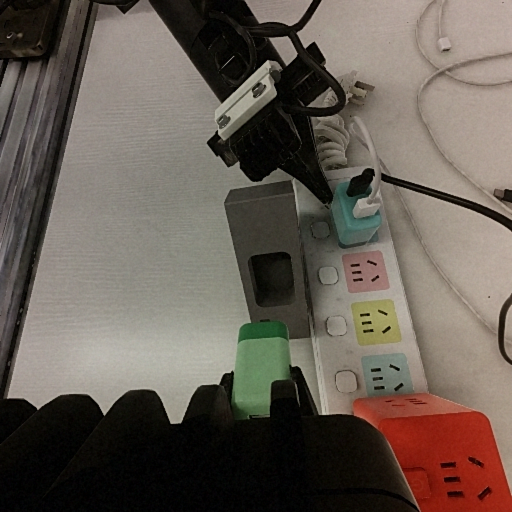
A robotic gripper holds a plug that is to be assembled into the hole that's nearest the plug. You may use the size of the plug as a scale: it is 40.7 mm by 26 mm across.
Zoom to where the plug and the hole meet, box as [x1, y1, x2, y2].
[60, 170, 350, 460]
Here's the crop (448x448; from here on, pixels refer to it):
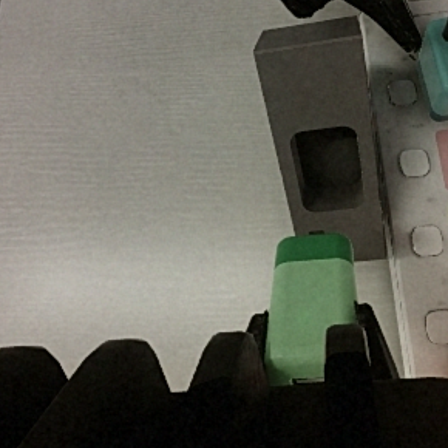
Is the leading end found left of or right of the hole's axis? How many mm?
4.4 mm left
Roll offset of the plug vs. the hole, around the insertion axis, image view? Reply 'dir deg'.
cw 3
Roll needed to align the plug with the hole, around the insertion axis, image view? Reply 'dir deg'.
ccw 3
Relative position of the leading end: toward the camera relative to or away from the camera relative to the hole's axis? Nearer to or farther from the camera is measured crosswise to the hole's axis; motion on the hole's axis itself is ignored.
away
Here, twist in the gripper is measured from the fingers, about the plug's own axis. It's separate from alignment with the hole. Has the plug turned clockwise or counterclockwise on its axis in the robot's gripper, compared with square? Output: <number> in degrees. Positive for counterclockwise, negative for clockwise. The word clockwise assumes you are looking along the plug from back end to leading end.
0
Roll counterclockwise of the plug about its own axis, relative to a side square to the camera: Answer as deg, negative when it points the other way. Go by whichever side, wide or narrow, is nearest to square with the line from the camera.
6
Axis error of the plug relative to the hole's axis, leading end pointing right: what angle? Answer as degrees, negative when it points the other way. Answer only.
-1
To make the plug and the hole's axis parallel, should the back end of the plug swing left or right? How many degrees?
1° left
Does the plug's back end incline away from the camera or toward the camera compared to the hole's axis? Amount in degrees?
1° away
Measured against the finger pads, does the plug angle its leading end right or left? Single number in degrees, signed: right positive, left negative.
1
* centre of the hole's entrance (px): (328, 171)
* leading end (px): (318, 244)
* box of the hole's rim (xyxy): [287, 124, 366, 213]
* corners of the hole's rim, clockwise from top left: (287, 133), (355, 124), (366, 207), (304, 213)
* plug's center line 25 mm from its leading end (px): (318, 295)
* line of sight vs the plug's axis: 43°
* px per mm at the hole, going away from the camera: 1.8
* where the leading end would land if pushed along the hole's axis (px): (319, 188)
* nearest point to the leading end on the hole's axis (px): (329, 225)
